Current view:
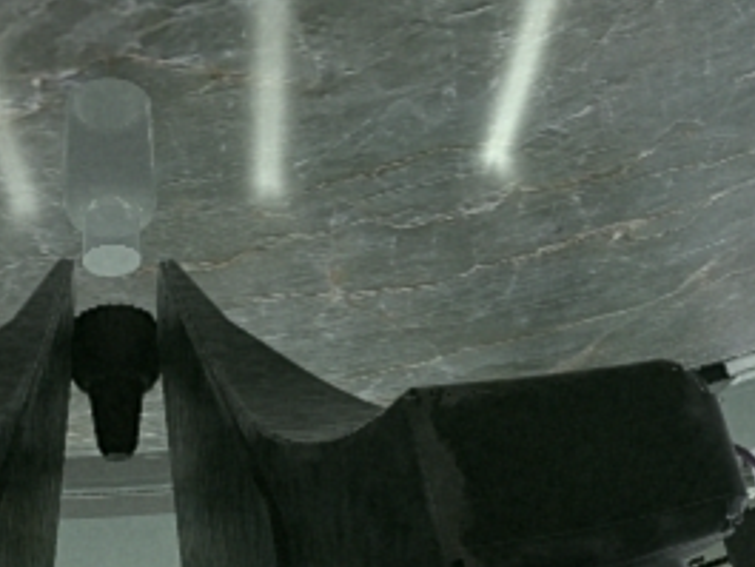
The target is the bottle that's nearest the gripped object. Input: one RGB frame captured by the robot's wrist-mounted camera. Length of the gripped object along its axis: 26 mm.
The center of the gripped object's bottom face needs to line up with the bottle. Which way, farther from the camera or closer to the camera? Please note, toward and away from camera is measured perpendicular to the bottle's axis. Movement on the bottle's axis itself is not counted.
Farther
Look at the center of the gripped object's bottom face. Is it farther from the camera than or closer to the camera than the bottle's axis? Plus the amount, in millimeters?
Closer, 7.4 mm
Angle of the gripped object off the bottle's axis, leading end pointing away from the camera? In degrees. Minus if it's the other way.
0
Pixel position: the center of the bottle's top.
[111, 261]
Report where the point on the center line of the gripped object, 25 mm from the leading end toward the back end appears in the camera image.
[117, 455]
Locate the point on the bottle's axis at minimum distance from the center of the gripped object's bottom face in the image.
[113, 342]
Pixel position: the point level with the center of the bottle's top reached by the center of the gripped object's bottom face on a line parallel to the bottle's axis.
[112, 240]
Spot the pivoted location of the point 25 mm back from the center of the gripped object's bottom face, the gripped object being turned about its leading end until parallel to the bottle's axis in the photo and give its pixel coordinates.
[117, 455]
